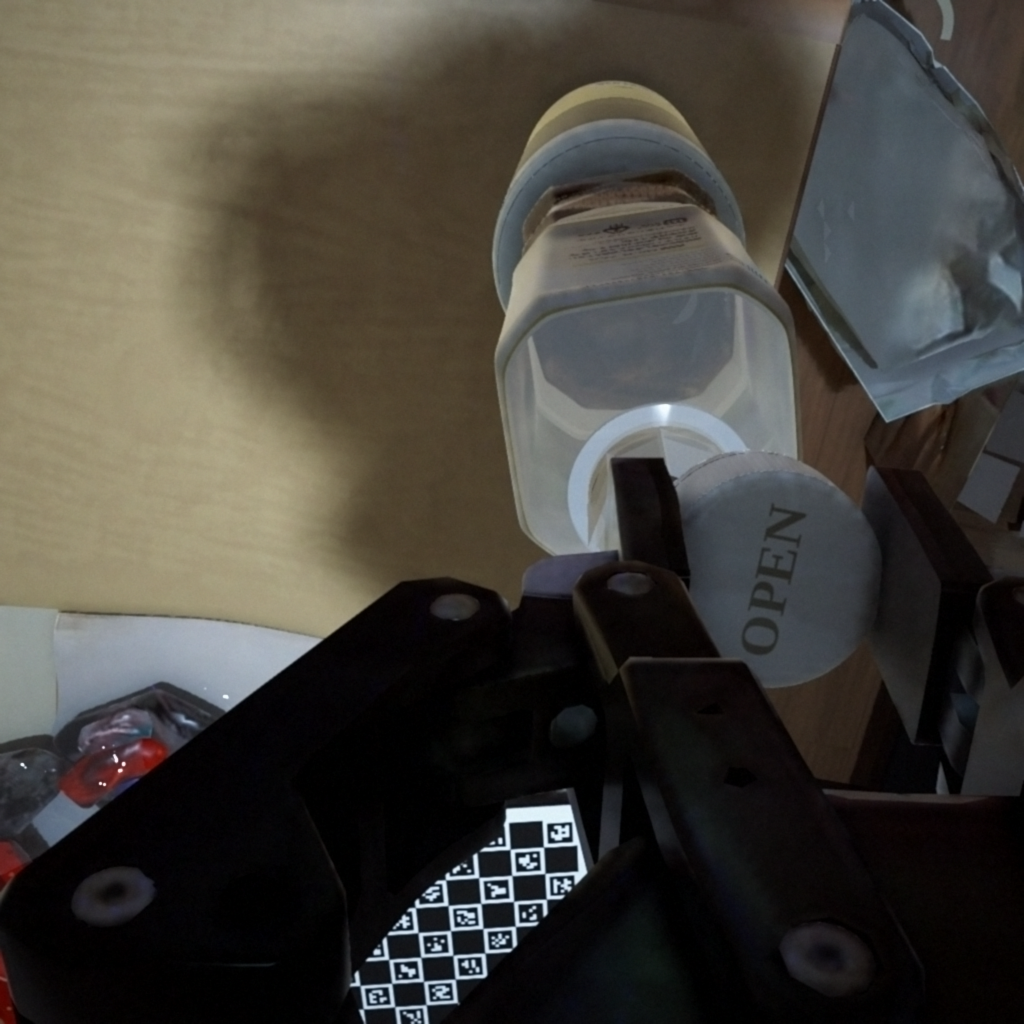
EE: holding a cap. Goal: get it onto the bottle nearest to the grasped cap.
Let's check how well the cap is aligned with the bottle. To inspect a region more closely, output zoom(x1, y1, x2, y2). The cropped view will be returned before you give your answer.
zoom(490, 390, 950, 850)
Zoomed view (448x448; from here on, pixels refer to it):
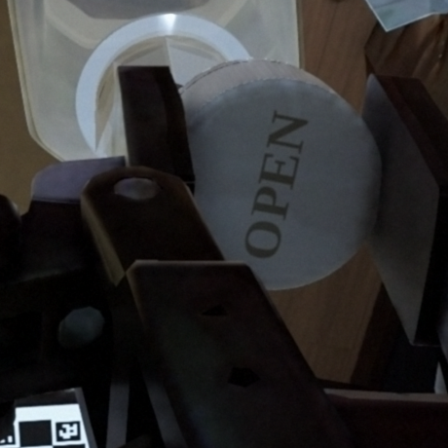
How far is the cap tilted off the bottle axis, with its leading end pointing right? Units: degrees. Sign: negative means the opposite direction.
-5
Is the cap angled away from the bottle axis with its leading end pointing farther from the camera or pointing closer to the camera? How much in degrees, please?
Farther, 15 degrees
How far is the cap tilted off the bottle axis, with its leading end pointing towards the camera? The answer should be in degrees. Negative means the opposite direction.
-15
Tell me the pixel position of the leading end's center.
[251, 159]
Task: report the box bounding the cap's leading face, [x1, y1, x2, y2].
[149, 58, 354, 257]
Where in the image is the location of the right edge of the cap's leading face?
[352, 134]
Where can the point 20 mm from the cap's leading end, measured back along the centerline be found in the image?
[274, 183]
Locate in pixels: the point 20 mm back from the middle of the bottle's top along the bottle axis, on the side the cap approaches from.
[185, 204]
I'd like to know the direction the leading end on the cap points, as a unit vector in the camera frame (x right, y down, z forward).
[0.04, -0.13, 0.99]
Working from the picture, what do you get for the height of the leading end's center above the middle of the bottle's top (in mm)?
11.1 mm
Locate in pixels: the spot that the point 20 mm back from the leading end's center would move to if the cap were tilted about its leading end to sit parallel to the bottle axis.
[270, 221]
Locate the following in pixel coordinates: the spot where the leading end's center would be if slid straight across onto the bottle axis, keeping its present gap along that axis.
[181, 177]
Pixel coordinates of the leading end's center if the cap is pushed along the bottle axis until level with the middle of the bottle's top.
[242, 130]
